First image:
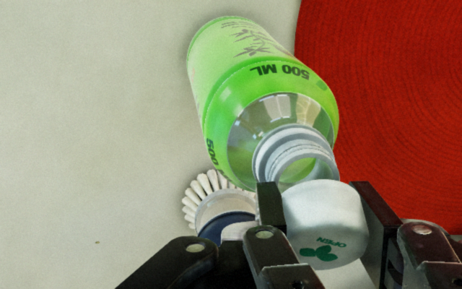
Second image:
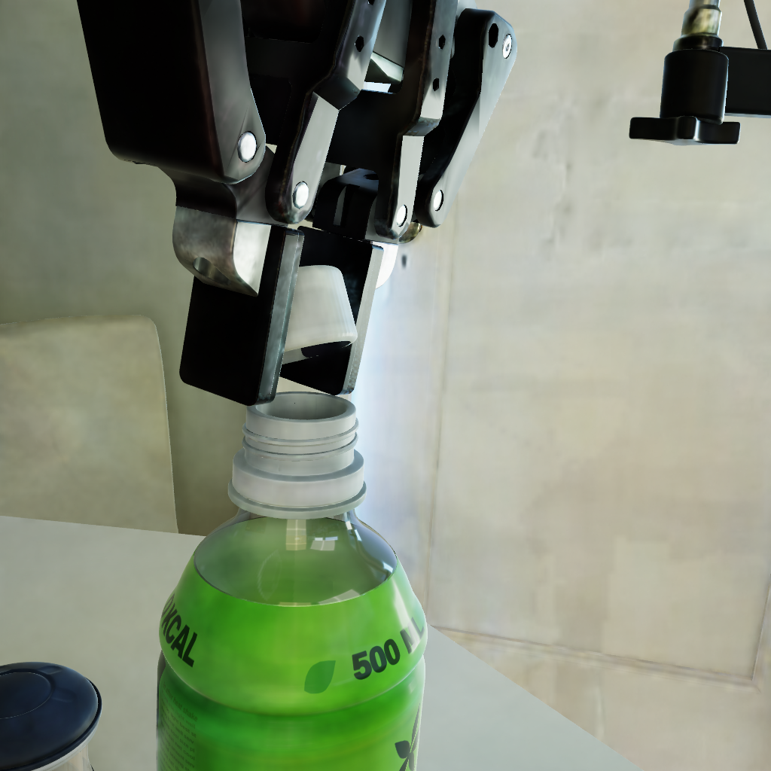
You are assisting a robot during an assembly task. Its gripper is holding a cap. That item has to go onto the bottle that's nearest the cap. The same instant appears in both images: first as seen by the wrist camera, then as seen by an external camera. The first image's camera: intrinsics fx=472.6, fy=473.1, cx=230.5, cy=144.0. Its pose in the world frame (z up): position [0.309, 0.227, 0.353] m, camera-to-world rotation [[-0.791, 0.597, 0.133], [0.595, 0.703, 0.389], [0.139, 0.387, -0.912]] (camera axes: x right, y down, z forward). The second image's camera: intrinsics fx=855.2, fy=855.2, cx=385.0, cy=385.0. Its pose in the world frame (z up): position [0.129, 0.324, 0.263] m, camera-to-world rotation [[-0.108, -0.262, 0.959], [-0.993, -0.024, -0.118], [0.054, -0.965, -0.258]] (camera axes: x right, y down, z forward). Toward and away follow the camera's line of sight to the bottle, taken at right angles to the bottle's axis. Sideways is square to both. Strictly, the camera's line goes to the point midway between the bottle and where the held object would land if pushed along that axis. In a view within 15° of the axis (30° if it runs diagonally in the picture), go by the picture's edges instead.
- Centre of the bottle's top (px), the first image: (306, 184)
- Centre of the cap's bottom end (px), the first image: (316, 205)
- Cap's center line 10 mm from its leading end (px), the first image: (320, 230)
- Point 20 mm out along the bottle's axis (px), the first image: (324, 212)
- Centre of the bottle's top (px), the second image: (301, 405)
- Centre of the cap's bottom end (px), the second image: (295, 355)
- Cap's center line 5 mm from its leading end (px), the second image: (290, 334)
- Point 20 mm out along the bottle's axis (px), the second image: (304, 320)
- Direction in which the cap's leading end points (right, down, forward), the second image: [0.24, 0.97, -0.04]
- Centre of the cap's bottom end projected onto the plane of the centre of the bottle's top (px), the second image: (293, 404)
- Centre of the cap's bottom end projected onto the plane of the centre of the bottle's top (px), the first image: (306, 189)
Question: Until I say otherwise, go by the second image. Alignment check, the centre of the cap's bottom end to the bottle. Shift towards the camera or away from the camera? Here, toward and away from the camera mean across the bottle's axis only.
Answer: Towards
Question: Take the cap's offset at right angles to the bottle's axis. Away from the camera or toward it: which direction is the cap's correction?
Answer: Toward the camera.
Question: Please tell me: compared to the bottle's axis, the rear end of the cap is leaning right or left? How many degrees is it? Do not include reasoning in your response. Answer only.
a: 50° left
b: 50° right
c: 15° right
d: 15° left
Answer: d
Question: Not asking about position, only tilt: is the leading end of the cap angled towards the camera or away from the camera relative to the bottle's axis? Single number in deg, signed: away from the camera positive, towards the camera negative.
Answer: -19
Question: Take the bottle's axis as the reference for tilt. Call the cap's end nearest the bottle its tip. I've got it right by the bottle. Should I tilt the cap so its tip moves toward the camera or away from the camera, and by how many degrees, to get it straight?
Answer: Tip away from the camera, 19°
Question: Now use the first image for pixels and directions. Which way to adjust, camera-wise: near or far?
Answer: Near.
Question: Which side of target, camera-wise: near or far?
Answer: Far.
